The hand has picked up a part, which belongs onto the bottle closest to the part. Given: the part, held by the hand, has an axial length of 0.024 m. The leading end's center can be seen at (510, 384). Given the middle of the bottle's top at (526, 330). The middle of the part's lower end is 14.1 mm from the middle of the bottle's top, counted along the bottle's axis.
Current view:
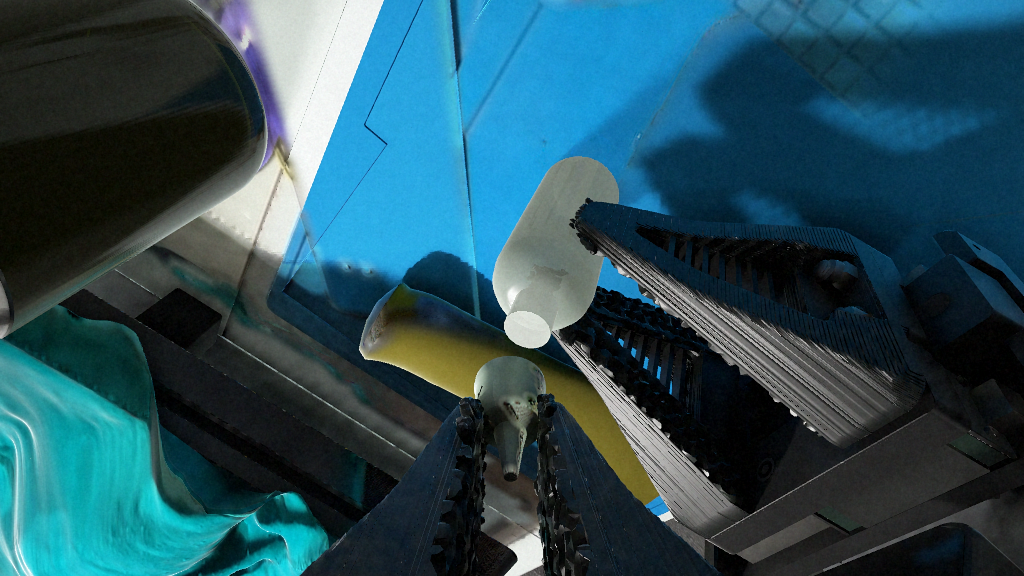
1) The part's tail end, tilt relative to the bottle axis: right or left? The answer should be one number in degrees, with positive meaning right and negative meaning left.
13
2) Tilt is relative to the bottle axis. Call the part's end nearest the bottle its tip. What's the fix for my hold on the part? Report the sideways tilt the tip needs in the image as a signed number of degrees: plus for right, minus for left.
13°
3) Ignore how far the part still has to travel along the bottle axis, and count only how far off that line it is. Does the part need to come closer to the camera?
Yes.
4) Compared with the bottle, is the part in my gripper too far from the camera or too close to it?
It's too far from the camera.
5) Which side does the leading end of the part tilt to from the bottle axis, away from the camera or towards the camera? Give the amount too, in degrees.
away, 11°
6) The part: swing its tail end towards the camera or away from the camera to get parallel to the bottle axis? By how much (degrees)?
away, 11°
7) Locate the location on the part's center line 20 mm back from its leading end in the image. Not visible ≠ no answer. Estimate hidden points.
(510, 459)
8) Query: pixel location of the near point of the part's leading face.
(519, 356)
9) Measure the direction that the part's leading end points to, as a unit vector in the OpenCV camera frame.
[0.00, -0.48, 0.88]
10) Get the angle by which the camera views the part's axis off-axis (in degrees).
40°
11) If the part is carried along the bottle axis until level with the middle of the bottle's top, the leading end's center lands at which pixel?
(526, 340)
